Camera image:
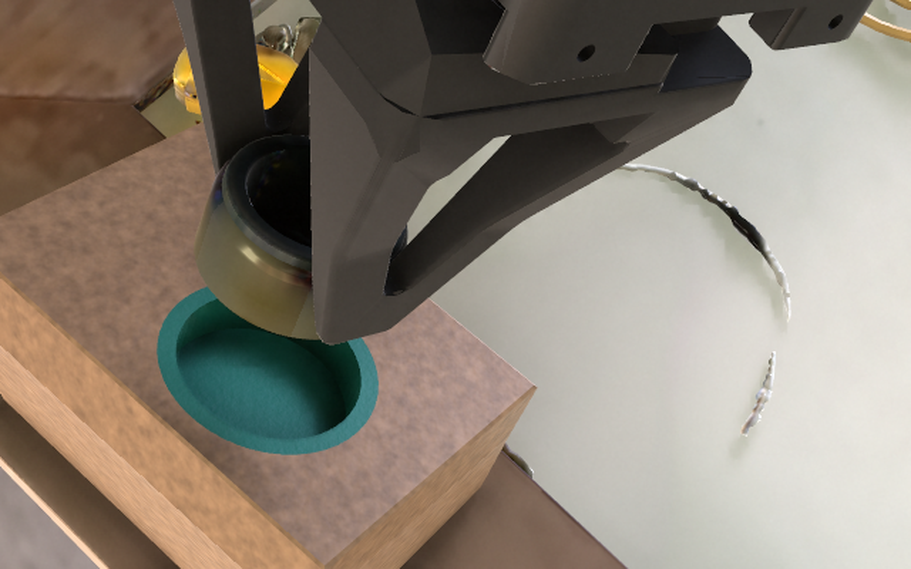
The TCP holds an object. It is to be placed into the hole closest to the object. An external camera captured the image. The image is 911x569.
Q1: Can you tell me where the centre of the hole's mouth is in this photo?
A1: (270, 363)

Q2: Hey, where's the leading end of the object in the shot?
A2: (290, 267)

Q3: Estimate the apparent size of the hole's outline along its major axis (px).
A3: 190 px

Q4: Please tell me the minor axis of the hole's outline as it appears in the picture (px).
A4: 138 px

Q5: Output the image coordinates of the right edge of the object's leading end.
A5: (381, 304)

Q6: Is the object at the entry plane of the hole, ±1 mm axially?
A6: no

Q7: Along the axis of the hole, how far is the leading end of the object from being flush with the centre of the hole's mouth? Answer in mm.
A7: 29.9 mm

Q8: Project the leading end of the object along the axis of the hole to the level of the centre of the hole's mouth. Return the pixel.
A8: (249, 374)

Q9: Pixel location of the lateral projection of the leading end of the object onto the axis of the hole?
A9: (311, 257)

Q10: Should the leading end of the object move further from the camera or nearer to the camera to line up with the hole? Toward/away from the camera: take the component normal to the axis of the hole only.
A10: further

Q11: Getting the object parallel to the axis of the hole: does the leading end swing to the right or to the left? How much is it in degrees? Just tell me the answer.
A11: right, 1°

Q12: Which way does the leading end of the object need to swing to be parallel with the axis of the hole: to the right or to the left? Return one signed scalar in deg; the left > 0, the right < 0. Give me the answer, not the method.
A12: -1

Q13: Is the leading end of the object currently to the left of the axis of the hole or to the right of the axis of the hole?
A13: left

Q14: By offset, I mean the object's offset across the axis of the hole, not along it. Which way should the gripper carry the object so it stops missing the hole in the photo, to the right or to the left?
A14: It should carry it to the right.
